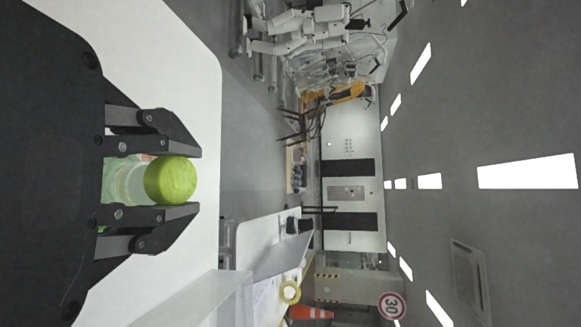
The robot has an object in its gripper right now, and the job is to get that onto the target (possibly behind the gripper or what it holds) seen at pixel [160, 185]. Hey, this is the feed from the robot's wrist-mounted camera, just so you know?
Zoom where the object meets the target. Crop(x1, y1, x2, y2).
crop(120, 130, 220, 230)
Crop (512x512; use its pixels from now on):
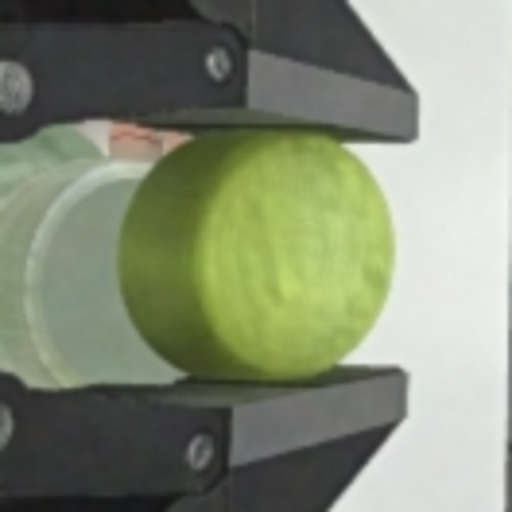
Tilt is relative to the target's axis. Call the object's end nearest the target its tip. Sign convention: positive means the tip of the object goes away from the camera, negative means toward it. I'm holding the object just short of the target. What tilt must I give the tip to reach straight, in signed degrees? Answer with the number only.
-10.1
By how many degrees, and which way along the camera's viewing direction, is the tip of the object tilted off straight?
10.1° away from the camera
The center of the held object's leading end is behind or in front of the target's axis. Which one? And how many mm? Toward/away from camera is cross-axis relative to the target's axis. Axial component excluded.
2.1 mm behind
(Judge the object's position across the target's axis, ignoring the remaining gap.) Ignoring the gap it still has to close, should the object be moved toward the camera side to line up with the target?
Yes
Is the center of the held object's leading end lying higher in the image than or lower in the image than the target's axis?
higher
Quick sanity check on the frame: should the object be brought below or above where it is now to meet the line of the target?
Below
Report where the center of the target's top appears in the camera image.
[204, 282]
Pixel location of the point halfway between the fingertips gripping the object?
[316, 253]
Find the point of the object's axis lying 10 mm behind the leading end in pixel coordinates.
[297, 253]
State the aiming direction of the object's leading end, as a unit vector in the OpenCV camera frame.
[-0.92, 0.03, 0.38]
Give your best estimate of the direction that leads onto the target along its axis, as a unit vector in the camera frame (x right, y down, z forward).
[-0.98, 0.04, 0.22]
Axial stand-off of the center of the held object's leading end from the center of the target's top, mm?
2.8 mm
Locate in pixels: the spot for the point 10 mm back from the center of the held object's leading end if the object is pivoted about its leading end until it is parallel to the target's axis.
[308, 252]
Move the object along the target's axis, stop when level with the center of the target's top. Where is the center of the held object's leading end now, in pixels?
[218, 254]
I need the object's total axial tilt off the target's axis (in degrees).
10.1
